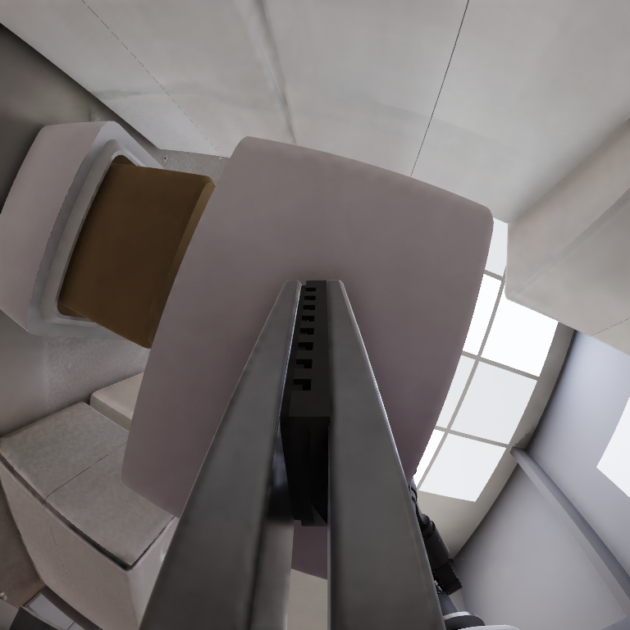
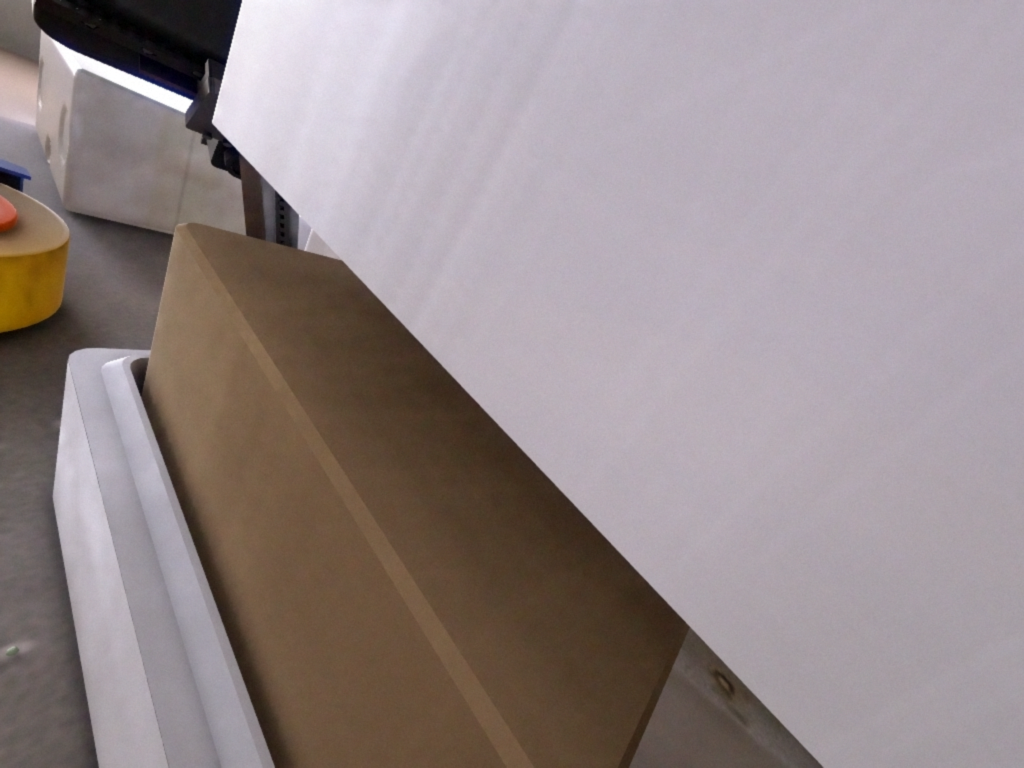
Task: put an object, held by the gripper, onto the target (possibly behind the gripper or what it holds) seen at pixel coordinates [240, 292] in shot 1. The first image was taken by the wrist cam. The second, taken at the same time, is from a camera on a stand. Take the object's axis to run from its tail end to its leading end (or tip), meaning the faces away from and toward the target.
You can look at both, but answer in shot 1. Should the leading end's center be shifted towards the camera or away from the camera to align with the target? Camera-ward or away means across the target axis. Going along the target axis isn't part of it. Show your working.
Shot 1: leading end at [264, 332], target at [240, 292]
Shot 2: leading end at [559, 346], target at [422, 385]
Let g be the gap along the axis, d the offset away from shot 1's camera, and s the offset downward in shot 1
s ≈ 19.0 mm
In shot 1 it looks 21.3 mm out along the axis: 0.94 g + 0.35 d - 0.02 s = 21.3
In shot 2 it looks 29.7 mm across the axis (right is positive): -0.76 d + 0.65 s = 29.7
Solving: g = 31.6 mm, d = -22.8 mm
So: away
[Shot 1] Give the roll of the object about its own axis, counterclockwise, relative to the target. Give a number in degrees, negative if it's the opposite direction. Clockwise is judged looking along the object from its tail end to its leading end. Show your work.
Across its leading end, its midline runs from [233, 422] to [299, 241]
Matched to the target, that would run from [233, 421] to [299, 241]
So it's rolled about 0°
So: 0
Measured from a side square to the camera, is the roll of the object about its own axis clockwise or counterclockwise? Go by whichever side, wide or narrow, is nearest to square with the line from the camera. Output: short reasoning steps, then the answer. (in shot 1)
Across its leading end, its midline runs from [233, 422] to [299, 241]
Square to the camera, that would run from [231, 422] to [300, 242]
So it's rolled about 3° counterclockwise
So: counterclockwise
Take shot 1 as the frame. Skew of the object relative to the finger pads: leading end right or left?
left
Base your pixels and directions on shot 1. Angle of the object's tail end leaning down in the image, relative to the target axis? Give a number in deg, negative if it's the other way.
2
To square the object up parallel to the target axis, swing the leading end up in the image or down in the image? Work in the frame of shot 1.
down
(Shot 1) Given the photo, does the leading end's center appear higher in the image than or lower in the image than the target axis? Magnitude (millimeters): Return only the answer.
19.0 mm lower
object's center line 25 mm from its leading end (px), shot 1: [303, 347]
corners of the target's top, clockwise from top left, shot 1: [208, 173], [284, 268], [257, 347], [142, 348]
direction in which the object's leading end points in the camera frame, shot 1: [-0.93, -0.34, 0.12]
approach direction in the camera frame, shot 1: [-0.94, -0.31, 0.12]
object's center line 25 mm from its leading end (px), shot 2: [610, 270]
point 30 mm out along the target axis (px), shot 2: [466, 301]
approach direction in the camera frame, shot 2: [-0.49, 0.79, 0.36]
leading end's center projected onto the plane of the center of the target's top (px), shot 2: [506, 428]
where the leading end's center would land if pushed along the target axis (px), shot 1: [218, 315]
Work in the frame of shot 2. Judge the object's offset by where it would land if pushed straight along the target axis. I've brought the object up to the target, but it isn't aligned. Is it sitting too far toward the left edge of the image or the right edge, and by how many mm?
The right edge, 29.5 mm
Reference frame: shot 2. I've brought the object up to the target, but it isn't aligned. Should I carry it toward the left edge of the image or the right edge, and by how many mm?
The left edge, 29.5 mm
